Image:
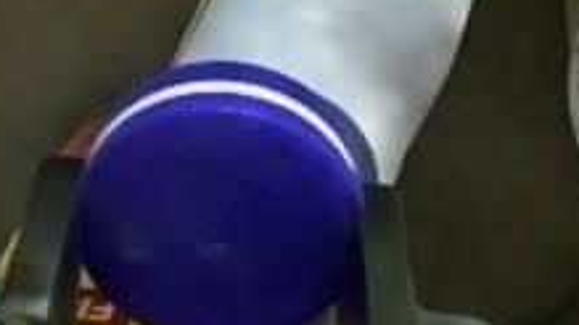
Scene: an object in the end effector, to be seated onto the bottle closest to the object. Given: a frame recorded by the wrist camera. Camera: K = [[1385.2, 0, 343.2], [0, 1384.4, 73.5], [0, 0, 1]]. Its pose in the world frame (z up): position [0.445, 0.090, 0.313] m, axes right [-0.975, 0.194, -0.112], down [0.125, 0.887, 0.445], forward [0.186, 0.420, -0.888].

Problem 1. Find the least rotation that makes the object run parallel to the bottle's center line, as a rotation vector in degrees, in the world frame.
[2, 7, 0]
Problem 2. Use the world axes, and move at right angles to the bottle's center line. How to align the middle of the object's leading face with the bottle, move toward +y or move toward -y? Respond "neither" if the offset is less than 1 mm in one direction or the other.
+y
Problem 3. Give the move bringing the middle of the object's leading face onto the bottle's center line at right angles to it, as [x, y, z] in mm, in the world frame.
[-5.5, 2.9, 0.0]
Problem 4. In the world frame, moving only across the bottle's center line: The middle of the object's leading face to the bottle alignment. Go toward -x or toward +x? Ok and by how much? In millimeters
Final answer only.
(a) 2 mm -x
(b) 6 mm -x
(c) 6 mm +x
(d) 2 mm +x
b
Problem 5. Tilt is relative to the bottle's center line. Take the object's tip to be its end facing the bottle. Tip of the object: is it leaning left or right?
Left.
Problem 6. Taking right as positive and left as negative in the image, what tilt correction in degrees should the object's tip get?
7°
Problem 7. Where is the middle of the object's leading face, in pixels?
(225, 180)
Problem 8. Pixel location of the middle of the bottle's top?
(270, 177)
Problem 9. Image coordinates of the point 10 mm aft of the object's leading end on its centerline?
(221, 217)
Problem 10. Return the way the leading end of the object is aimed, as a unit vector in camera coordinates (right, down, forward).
[-0.01, -0.46, 0.89]
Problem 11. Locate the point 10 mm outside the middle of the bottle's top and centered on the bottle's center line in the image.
(259, 213)
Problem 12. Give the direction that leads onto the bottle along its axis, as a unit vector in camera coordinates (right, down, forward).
[0.11, -0.45, 0.89]
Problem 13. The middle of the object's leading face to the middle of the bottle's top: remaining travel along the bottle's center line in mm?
4 mm
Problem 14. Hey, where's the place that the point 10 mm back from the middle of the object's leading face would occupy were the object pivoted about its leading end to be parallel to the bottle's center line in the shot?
(212, 216)
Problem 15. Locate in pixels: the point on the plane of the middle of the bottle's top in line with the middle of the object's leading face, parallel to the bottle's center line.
(231, 165)
